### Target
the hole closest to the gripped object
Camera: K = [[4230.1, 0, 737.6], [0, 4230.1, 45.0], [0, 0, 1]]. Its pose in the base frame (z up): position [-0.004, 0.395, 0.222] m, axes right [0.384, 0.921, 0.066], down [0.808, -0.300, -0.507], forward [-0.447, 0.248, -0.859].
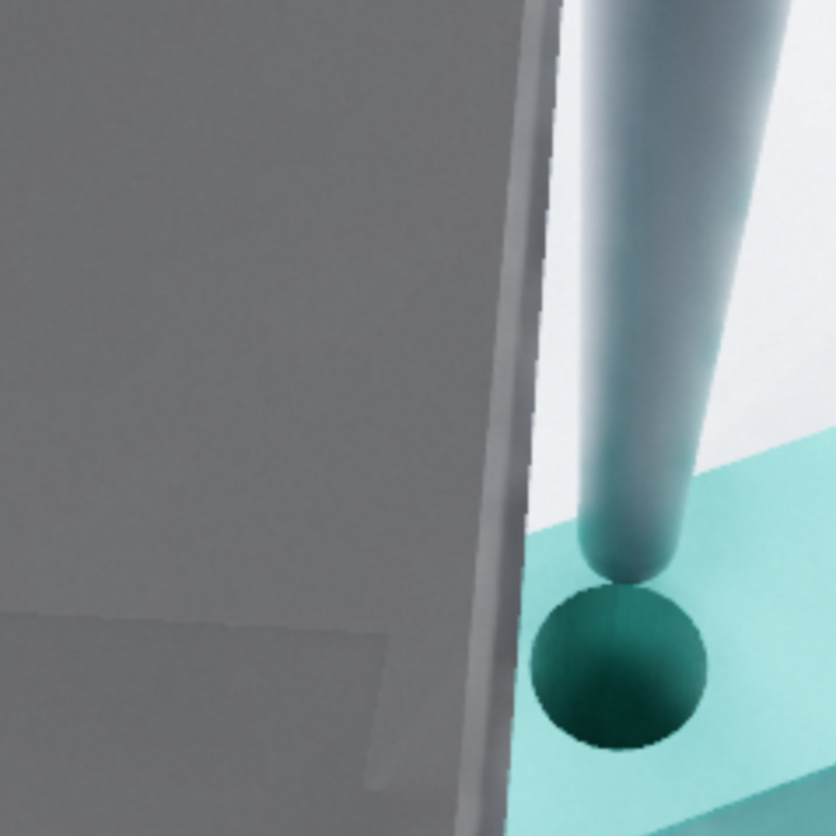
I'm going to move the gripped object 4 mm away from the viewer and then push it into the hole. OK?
No. That move goes the wrong way. Tilt the gripped object's rear end 6.1 degrees away from the viewer, pivoting on its bottom. Shift the gripped object 4 mm toward the viewer. Then slide it straight in.

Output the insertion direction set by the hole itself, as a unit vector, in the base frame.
[0.00, 0.00, -1.00]

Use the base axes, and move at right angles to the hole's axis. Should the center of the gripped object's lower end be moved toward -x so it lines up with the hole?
No

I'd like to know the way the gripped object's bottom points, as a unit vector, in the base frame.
[-0.09, 0.05, -0.99]

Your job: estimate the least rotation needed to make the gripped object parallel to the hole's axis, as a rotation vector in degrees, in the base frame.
[-3, -5, 0]

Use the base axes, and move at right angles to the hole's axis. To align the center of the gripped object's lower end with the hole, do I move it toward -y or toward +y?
-y
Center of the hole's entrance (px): (618,666)
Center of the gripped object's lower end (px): (627,550)
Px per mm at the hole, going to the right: 22.1
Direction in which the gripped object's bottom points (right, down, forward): [-0.06, 0.41, 0.91]
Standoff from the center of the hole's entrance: 3 mm
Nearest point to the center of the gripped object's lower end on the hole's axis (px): (621,640)
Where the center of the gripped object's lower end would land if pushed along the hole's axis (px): (624,576)
